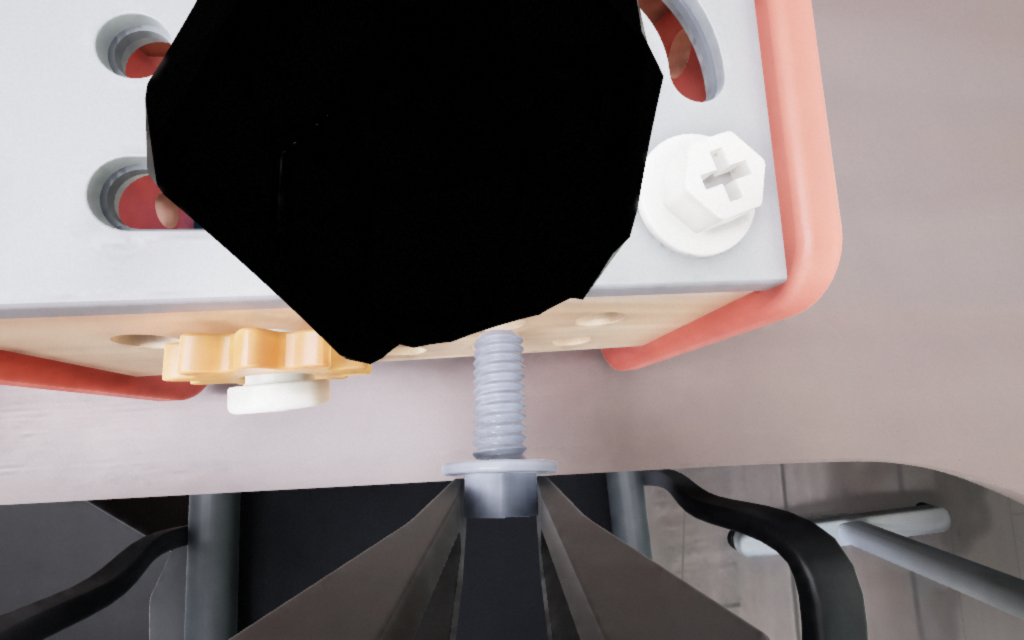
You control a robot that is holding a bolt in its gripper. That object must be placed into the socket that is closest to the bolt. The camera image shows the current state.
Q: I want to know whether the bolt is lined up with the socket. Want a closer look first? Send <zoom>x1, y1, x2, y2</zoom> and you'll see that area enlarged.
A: <zoom>340, 230, 660, 550</zoom>
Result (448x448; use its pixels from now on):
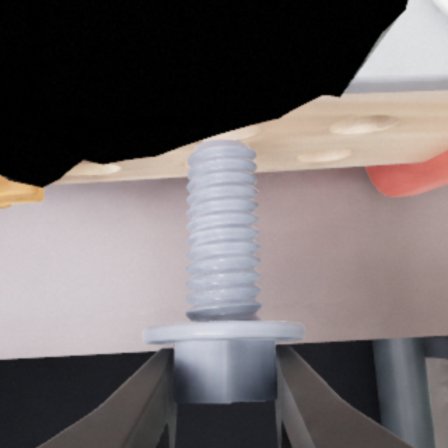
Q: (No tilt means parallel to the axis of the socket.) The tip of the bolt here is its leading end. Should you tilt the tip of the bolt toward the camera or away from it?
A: toward
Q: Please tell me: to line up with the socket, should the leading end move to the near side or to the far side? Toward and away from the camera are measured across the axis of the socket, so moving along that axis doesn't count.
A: Far side
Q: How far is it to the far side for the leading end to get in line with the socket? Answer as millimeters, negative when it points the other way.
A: 3.9
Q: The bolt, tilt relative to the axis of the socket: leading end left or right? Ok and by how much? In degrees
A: 4 degrees right
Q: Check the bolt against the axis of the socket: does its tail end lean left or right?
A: Left
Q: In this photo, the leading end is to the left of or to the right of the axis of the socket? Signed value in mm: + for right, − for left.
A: -0.2
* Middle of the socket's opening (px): x=223, y=132
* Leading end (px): x=223, y=148
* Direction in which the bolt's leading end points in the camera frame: [-0.03, -0.92, 0.38]
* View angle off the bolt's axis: 70 degrees
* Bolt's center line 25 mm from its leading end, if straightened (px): x=233, y=260
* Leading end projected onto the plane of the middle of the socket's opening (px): x=222, y=128
